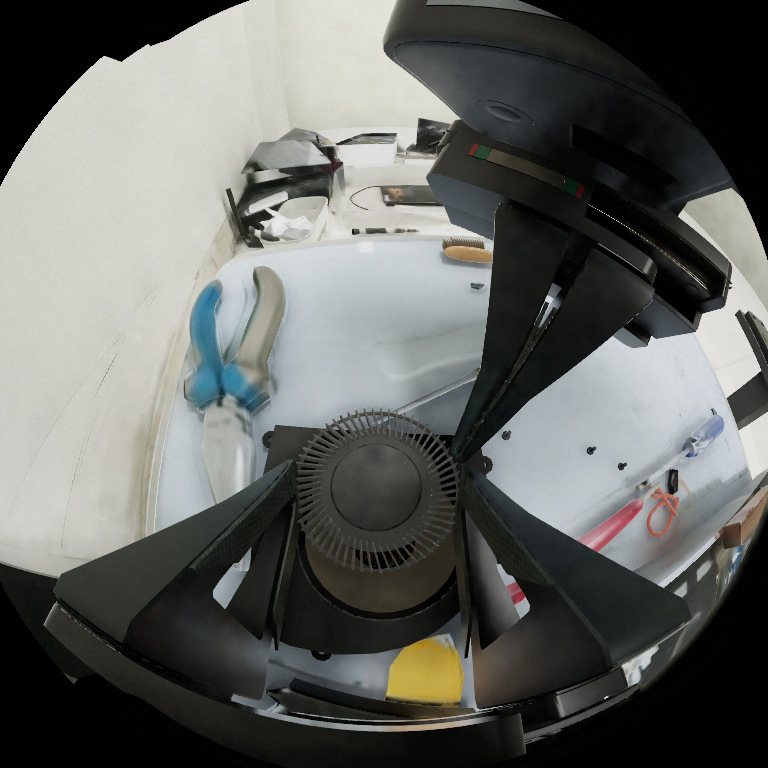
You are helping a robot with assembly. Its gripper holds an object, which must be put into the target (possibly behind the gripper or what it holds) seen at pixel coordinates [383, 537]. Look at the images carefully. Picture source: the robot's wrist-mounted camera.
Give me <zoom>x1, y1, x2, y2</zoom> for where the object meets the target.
<zoom>80, 290, 550, 760</zoom>
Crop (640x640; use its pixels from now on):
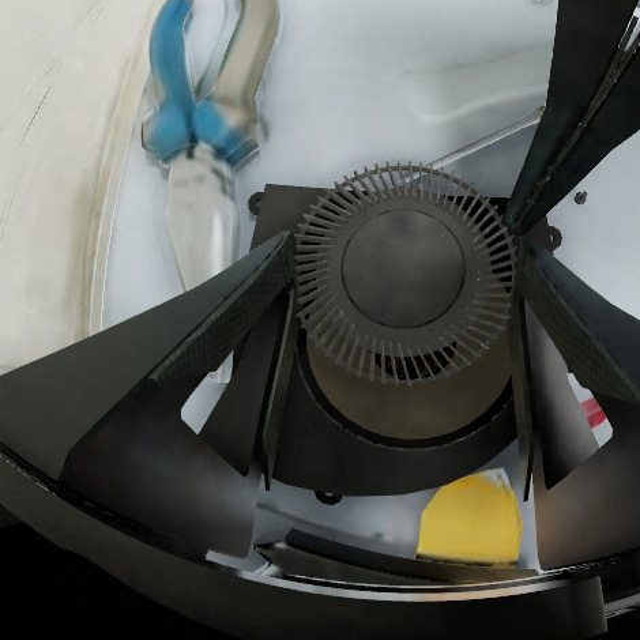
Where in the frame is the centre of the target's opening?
[412, 337]
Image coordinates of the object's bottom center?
[403, 270]
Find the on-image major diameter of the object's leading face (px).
225
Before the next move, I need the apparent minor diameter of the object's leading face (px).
216
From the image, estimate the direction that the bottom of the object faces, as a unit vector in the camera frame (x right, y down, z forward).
[-0.01, 0.50, 0.87]
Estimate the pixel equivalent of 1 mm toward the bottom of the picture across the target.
3.8
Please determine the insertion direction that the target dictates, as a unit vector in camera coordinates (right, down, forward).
[-0.01, 0.50, 0.87]
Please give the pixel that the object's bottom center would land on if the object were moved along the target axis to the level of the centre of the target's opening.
[403, 272]
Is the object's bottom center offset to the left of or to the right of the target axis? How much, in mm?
2 mm left
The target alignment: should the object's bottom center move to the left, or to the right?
right
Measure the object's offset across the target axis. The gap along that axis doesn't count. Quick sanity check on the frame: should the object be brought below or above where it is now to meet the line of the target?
Below
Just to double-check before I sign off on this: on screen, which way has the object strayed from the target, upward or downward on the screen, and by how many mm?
Upward, 17 mm
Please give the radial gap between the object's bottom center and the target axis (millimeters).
18
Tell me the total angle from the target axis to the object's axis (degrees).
0
